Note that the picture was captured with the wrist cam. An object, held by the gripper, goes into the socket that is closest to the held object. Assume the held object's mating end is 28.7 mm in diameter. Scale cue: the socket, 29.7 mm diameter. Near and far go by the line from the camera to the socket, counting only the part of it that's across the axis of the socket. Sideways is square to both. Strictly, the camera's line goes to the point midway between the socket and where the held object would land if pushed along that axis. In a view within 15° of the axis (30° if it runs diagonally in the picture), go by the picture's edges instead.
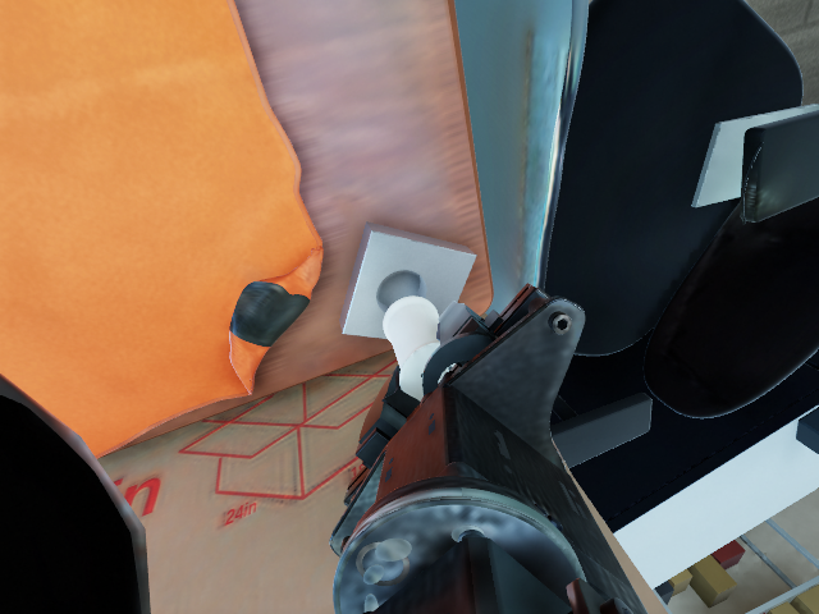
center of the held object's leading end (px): (410, 321)
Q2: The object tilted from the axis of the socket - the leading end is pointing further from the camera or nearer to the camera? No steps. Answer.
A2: further
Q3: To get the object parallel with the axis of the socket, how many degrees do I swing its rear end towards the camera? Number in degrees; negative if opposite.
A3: -7
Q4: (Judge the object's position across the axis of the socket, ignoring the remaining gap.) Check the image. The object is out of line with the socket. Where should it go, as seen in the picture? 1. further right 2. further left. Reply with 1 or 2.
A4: 1
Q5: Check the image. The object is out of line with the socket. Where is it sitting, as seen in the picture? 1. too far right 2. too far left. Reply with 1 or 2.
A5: 2
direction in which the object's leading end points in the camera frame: [-0.21, -0.40, 0.89]
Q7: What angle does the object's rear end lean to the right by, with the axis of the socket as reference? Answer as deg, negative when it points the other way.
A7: -1
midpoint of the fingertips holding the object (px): (439, 358)
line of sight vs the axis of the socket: 32 deg
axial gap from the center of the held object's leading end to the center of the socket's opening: 2.73 cm
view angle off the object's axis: 29 deg
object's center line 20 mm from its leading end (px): (419, 340)
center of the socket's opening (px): (402, 294)
